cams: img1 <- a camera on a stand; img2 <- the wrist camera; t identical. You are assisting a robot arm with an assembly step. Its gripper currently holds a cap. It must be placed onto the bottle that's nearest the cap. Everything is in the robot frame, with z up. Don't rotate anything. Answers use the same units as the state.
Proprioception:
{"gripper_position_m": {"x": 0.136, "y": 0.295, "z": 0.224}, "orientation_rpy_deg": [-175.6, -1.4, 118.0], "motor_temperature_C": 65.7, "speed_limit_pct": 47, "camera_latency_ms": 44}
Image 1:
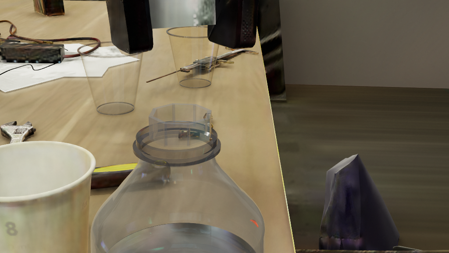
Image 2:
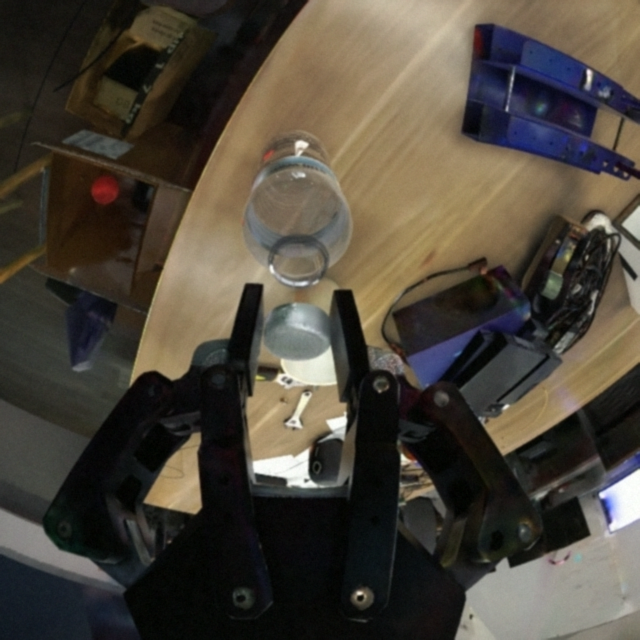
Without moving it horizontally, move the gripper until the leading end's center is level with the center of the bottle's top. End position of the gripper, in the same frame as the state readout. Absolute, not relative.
{"x": 0.136, "y": 0.295, "z": 0.196}
